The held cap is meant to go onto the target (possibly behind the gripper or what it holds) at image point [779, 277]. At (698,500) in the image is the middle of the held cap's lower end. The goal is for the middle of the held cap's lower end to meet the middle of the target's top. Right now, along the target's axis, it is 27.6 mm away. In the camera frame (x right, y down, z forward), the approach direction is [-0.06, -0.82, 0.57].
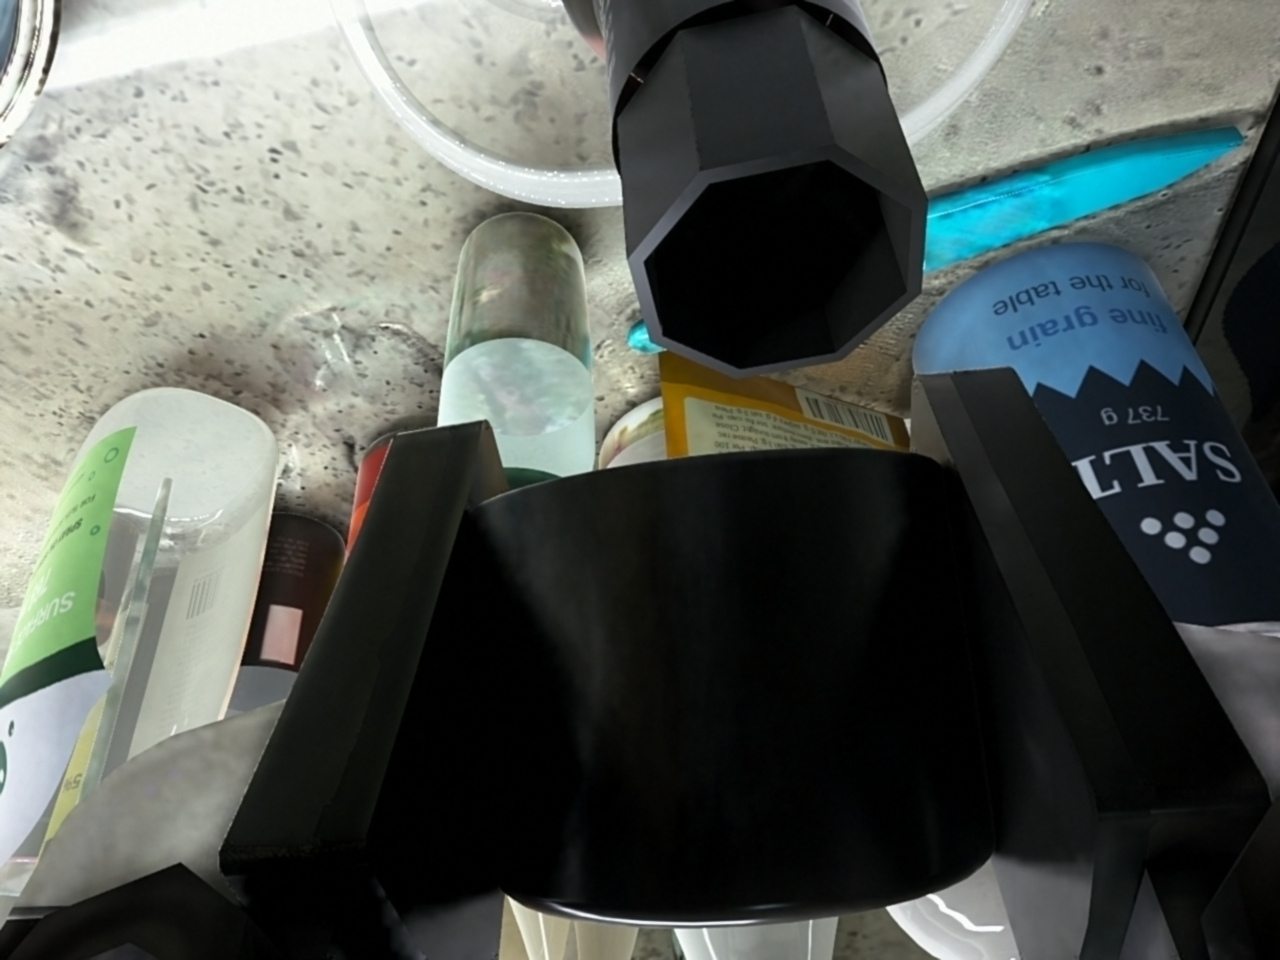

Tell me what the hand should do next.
Tilt the held cap's back end 2° right and 24° toward the camera, pivoting on its leading end. Move the held cap 0.94 cm right and 0.61 cm away from the camera. Then slide it straight on.
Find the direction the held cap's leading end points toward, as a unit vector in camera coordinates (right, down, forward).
[-0.09, -0.98, 0.19]
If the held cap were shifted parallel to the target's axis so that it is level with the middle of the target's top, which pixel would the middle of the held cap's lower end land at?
(670,247)
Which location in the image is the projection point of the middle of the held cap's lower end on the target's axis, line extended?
(830,524)
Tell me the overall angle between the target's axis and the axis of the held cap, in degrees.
24
